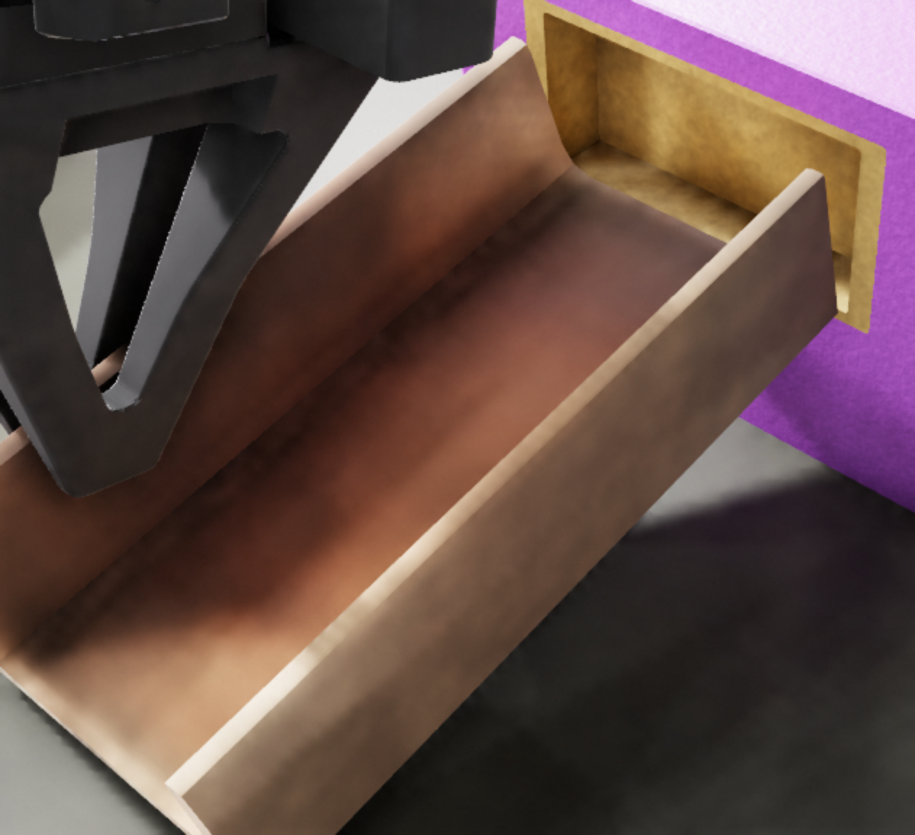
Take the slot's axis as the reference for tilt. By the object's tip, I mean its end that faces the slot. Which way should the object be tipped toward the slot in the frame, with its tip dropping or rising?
dropping
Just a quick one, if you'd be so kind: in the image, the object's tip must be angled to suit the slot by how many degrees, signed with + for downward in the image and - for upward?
+8°
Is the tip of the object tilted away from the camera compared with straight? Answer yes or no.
no
